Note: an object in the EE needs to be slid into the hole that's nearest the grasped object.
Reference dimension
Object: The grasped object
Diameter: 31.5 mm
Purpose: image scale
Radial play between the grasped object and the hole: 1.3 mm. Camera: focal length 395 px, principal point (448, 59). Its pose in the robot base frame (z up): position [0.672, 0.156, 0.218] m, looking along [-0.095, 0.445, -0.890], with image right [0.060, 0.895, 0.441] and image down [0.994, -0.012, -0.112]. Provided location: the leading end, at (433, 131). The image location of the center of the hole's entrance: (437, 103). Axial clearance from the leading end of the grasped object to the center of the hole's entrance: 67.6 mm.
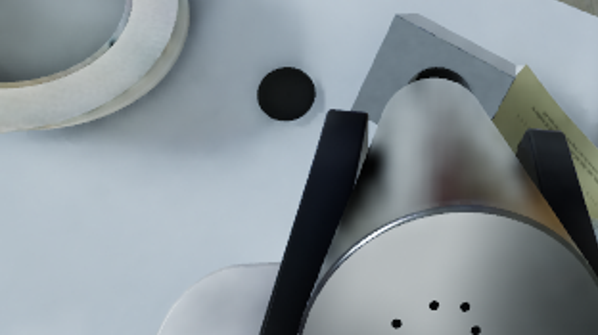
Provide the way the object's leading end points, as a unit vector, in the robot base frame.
[-0.21, 0.38, -0.90]
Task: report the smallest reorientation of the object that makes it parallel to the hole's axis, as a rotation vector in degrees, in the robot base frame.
[14, 1, -3]
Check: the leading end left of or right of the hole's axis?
right
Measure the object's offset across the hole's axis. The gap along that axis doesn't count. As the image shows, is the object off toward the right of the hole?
Yes
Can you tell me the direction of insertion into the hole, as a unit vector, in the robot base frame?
[-0.20, 0.59, -0.78]
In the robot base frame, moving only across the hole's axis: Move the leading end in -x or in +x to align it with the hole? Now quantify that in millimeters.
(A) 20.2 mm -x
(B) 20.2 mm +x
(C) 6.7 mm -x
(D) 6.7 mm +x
D
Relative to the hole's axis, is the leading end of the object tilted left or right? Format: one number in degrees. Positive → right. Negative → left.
-14
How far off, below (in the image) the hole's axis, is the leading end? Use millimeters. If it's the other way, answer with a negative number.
-8.2
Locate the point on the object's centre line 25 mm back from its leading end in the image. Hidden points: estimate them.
(437, 162)
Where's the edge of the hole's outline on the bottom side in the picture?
(438, 138)
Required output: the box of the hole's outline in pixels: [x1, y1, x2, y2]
[402, 67, 474, 138]
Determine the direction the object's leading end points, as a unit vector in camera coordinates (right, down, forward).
[-0.07, -0.11, 0.99]
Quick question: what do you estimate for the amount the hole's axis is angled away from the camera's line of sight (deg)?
18
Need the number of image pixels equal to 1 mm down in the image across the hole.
2.1
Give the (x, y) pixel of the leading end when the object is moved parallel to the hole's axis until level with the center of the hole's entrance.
(464, 87)
